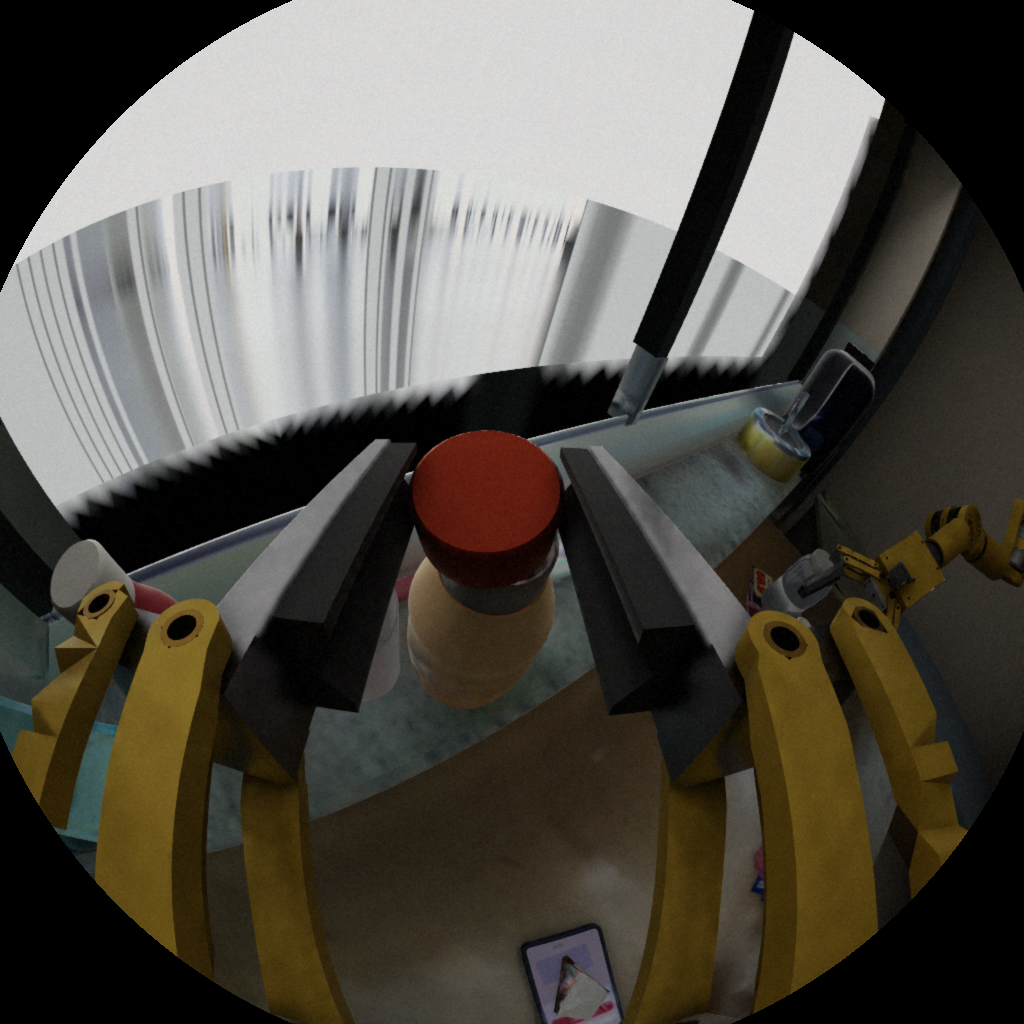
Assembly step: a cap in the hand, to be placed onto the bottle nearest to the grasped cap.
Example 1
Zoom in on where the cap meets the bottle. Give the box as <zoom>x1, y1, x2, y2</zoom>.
<zoom>380, 420, 640, 680</zoom>
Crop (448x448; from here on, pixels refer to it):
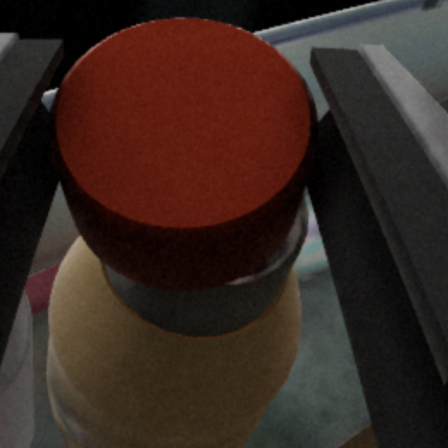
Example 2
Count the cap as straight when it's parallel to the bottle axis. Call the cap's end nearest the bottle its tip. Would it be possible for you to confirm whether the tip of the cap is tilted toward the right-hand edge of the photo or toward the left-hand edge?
It is tilted toward the right-hand edge.
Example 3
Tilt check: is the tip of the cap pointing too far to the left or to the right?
right
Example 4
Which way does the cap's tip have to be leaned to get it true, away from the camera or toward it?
Toward
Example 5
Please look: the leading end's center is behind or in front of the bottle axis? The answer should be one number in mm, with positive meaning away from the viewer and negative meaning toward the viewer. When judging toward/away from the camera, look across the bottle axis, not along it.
-1.2
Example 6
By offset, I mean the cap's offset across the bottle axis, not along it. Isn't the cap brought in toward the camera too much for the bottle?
Yes
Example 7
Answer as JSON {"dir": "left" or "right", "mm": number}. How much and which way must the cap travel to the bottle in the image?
{"dir": "right", "mm": 5.6}
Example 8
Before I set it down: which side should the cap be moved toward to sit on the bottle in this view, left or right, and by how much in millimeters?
Right, 5.6 millimeters
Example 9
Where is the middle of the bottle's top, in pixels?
(211, 201)
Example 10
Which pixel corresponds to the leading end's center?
(184, 179)
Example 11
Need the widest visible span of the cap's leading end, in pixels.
233
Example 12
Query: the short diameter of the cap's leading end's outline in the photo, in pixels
203
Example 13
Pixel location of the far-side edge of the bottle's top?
(230, 130)
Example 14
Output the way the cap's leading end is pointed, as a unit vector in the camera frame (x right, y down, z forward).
[-0.05, 0.52, 0.85]
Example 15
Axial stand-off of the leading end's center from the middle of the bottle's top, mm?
5.0 mm
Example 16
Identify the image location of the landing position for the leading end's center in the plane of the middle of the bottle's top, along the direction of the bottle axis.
(179, 197)
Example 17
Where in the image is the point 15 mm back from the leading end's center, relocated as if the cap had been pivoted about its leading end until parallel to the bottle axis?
(199, 119)
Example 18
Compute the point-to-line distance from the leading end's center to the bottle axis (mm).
5.7
